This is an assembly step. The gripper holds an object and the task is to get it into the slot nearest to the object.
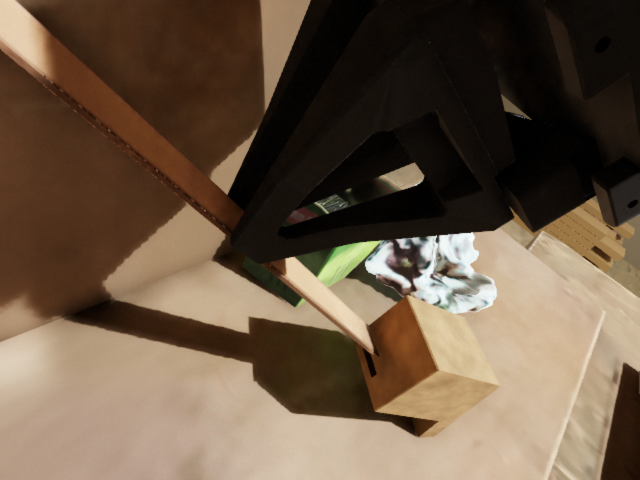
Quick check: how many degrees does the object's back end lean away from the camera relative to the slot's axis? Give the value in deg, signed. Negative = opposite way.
-15
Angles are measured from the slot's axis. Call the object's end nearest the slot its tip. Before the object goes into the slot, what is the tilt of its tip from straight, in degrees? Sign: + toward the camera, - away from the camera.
-15°
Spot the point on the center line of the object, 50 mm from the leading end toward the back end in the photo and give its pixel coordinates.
[321, 297]
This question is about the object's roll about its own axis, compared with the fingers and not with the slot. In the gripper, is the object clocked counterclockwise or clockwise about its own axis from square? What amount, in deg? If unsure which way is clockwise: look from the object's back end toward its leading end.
Clockwise, 1 degree
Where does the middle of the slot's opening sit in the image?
[368, 357]
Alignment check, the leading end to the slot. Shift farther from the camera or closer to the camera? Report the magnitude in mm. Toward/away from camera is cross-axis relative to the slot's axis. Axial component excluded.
Farther, 3.7 mm
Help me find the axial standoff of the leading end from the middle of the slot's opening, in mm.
3.4 mm
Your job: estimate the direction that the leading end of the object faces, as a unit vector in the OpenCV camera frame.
[0.51, 0.54, 0.67]
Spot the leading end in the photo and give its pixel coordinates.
[372, 341]
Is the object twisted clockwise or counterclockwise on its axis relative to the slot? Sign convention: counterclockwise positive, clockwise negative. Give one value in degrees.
1
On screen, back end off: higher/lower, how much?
Higher, 13°
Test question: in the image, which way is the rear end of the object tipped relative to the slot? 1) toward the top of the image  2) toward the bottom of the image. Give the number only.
1
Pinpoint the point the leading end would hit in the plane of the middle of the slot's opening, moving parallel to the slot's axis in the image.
[377, 342]
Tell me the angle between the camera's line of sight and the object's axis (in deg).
33 degrees
